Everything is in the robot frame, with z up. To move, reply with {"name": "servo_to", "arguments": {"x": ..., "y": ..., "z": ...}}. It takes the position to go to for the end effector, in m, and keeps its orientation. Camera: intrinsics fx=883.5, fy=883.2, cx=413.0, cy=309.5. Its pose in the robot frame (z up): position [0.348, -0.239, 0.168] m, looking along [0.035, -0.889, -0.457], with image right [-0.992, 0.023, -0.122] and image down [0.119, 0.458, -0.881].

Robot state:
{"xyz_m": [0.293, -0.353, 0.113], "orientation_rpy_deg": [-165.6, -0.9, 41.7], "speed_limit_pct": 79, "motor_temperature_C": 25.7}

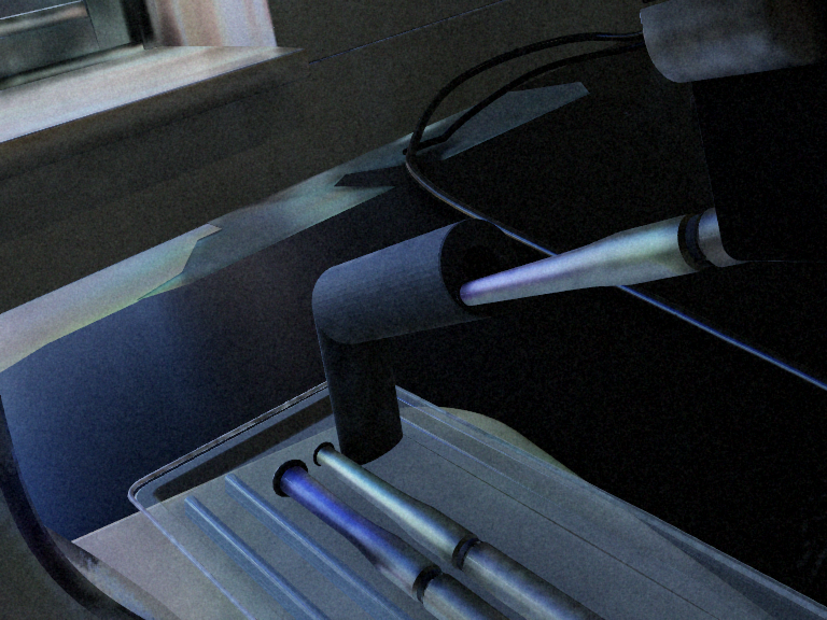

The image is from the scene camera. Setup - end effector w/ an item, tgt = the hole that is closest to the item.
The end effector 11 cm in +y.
{"name": "servo_to", "arguments": {"x": 0.293, "y": -0.243, "z": 0.113}}
